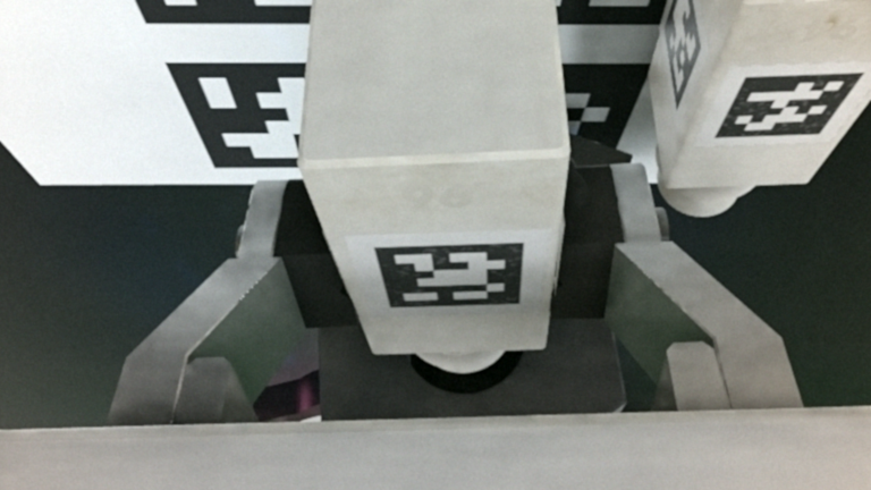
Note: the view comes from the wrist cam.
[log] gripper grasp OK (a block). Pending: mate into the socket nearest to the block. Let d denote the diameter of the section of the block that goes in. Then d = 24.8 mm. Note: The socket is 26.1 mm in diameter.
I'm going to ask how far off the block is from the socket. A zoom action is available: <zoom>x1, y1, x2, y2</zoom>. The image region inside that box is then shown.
<zoom>140, 0, 630, 490</zoom>
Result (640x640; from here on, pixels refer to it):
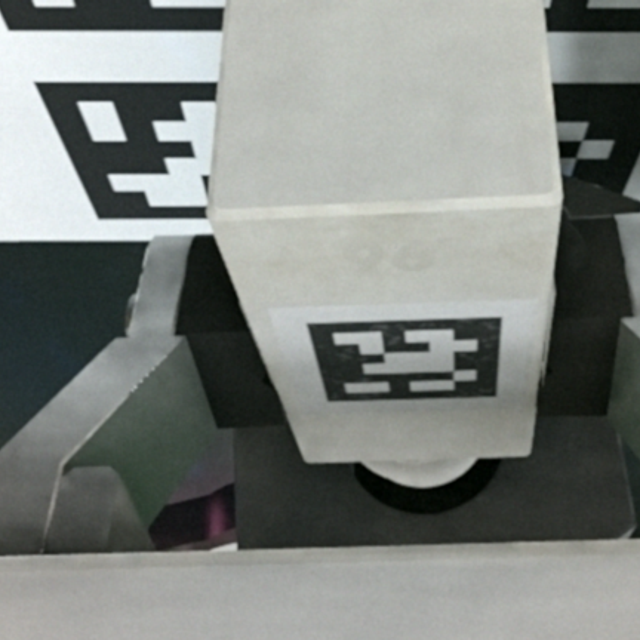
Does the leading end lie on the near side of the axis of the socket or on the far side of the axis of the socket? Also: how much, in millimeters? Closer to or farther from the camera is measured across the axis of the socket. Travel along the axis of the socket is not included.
0 mm
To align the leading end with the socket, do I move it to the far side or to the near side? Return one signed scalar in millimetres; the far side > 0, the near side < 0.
0
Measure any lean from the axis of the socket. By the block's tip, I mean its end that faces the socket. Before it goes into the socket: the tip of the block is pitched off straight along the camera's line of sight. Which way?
Toward the lens
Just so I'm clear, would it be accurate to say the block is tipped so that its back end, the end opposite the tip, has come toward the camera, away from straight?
No
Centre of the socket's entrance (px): [423, 434]
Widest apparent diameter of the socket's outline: 161 px
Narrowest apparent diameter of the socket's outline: 154 px
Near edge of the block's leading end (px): [429, 488]
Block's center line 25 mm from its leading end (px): [415, 359]
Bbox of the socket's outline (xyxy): [343, 359, 504, 514]
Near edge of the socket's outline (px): [432, 513]
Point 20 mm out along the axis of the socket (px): [419, 392]
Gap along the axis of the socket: 3 mm
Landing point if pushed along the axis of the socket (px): [423, 434]
